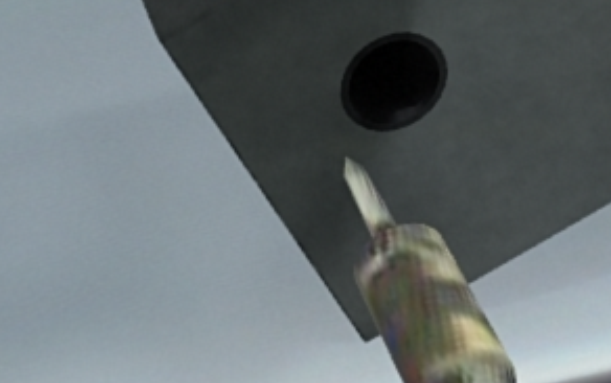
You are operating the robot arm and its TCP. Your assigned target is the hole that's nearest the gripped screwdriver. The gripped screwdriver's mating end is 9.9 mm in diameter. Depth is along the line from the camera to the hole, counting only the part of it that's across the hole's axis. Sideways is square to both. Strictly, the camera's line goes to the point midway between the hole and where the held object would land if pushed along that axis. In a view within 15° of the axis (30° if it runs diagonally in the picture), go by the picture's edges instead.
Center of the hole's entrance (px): [394, 83]
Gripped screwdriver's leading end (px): [346, 156]
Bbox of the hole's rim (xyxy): [348, 40, 439, 124]
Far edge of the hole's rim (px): [413, 116]
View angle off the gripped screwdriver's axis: 40°
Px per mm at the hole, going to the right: 8.8

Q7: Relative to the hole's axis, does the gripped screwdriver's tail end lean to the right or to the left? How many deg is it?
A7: Left, 1°

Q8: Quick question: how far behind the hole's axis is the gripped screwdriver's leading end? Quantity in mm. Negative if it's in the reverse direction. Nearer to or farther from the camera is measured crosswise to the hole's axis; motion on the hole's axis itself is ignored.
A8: +2

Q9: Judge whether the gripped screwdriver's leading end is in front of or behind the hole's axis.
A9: Behind
